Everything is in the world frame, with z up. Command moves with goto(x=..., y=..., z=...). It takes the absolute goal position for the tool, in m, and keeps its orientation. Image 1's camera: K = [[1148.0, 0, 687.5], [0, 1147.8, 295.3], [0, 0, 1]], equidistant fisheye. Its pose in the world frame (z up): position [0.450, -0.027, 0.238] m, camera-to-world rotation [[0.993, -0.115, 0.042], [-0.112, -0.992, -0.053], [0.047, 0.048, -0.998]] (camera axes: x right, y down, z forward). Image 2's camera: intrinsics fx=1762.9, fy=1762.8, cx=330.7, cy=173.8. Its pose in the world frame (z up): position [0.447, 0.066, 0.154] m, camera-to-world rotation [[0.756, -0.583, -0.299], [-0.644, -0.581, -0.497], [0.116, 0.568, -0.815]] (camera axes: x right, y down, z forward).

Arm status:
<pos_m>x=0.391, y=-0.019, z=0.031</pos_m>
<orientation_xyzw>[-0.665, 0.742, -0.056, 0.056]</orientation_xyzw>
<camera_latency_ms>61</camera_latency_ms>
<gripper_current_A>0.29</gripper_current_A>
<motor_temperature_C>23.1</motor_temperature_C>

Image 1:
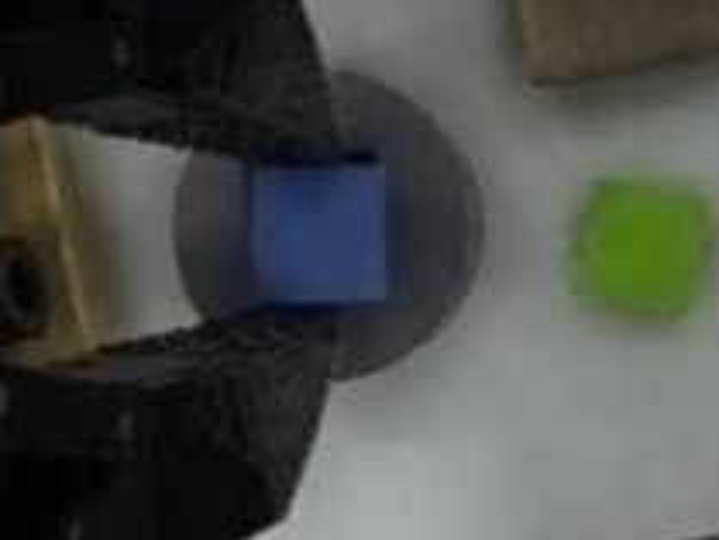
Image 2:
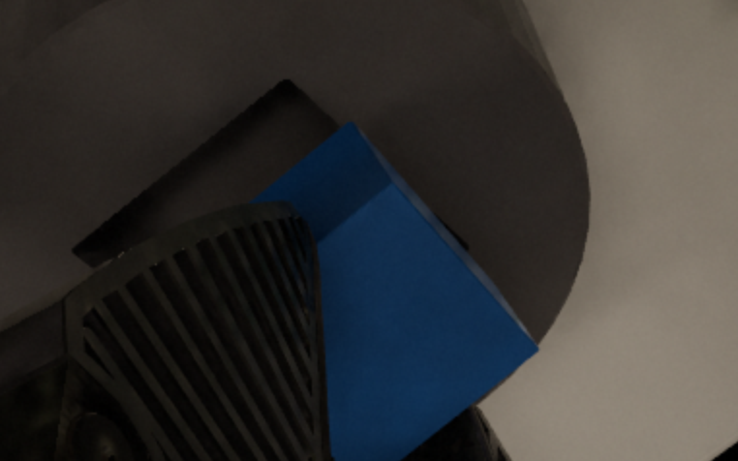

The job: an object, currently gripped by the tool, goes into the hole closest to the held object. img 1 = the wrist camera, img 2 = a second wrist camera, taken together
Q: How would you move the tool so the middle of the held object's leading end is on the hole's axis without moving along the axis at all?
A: goto(x=0.388, y=-0.017, z=0.031)

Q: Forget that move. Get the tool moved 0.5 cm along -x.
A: goto(x=0.386, y=-0.019, z=0.031)
